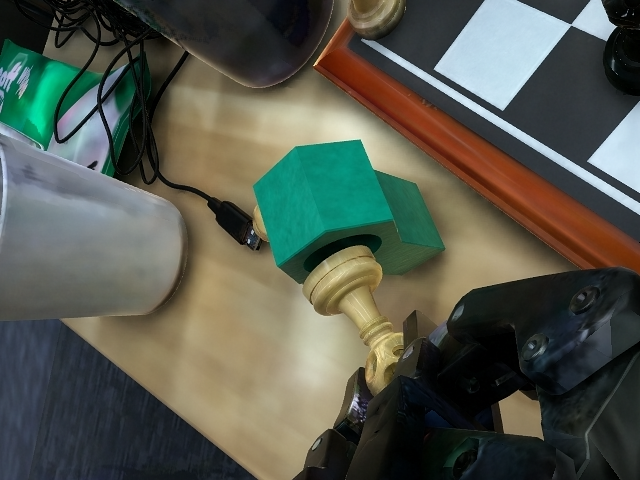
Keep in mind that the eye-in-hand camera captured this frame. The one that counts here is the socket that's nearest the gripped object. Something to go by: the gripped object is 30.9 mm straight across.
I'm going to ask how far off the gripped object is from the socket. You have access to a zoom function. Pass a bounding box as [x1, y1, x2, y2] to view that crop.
[230, 210, 440, 420]
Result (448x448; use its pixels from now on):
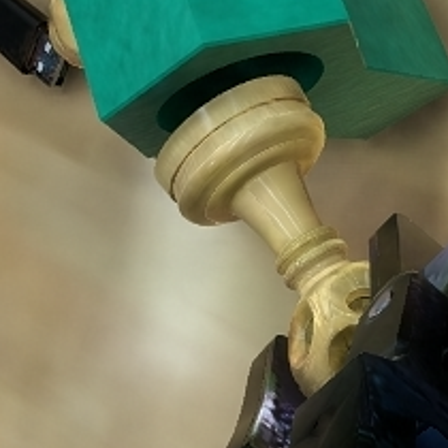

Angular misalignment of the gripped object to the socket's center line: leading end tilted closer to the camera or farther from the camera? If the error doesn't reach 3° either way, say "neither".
farther

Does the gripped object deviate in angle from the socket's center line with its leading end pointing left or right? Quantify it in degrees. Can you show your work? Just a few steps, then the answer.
Leading end at (229, 134)
30 mm back along its center line: (322, 269)
If it were straight, that would be at (284, 293)
The difference has a component of 43.2 px right
At about 5.97 px/mm, that's 43.2 / 5.97 = 7.2 mm
Its back end leans asin(7.2 / 30) = 14° that way, so its leading end points left
=> 14° left

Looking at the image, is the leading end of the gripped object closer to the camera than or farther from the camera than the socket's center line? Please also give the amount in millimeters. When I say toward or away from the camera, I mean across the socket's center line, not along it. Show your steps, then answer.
Leading end at (229, 134), socket at (240, 95)
Gap along the axis ≈ 5.1 mm
Pushed straight in, it lands at (220, 109)
Its miss has a component of 6.0 px farther from the camera
Scale that way ≈ 1.94 px/mm
Offset = 6.0 / 1.94 = 3.1 mm
=> 3.1 mm farther

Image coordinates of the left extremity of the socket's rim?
(157, 125)

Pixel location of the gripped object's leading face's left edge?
(155, 180)

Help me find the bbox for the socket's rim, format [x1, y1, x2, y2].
[156, 51, 324, 134]

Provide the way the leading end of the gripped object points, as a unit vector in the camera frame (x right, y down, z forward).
[-0.50, -0.72, 0.48]

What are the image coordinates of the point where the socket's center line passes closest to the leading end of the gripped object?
(249, 121)
